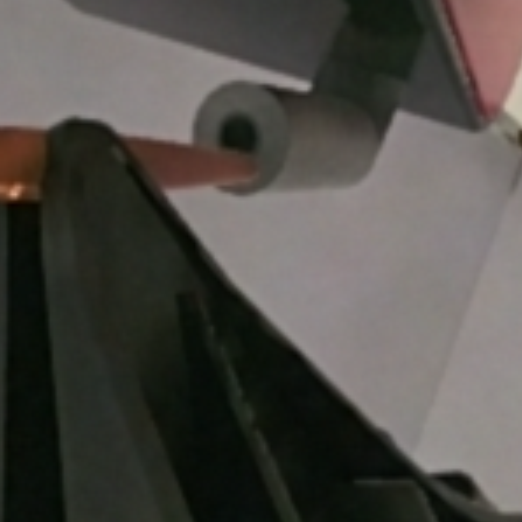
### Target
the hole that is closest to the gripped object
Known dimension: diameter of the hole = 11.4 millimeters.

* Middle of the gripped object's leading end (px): (250, 167)
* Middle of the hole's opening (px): (237, 137)
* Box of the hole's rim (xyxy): [218, 114, 257, 160]
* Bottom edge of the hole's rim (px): (237, 160)
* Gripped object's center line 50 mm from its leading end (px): (116, 164)
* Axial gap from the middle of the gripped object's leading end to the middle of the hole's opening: 1.0 mm
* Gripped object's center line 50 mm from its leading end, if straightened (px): (116, 168)
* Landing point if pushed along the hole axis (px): (252, 167)
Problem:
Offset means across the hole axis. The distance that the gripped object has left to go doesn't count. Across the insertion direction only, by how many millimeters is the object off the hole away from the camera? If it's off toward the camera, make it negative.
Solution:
-4.0 mm
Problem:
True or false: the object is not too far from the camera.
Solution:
True
